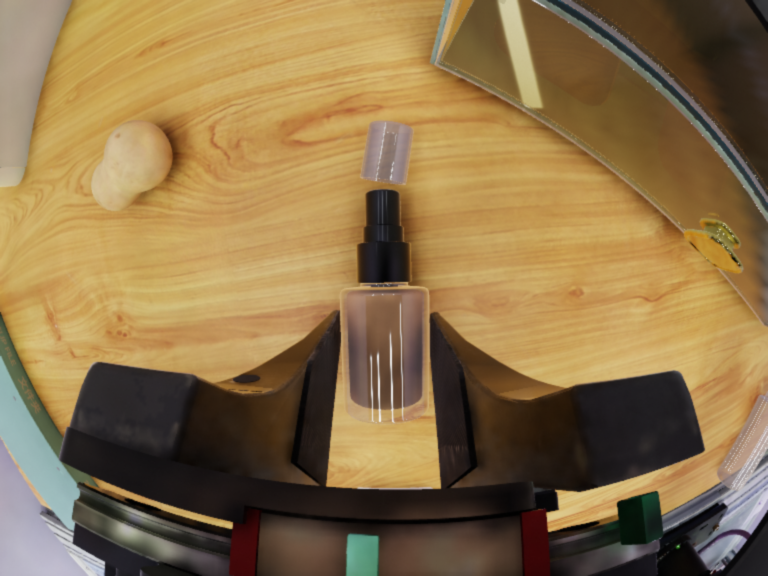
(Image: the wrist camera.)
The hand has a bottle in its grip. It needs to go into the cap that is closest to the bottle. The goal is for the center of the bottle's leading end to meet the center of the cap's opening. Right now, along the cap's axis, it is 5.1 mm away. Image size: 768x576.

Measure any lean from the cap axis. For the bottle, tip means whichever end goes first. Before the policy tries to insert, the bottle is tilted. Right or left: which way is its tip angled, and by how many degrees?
Left, 9 degrees
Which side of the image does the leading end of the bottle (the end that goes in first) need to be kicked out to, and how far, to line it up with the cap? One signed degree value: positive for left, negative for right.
-9°
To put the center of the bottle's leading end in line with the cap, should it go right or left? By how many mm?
1 mm left
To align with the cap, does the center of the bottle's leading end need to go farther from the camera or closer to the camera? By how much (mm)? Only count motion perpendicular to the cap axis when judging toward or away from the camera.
Unclear from this view: somewhere between 9 mm closer and 14 mm farther. A closer look or another angle would help.
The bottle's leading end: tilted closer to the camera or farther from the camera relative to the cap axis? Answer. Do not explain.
farther
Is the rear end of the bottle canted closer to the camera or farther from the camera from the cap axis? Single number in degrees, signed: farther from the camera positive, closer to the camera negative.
-12
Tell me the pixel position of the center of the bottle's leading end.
(382, 192)
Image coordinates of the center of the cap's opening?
(382, 180)
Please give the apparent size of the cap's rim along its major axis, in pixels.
42
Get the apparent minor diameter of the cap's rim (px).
3
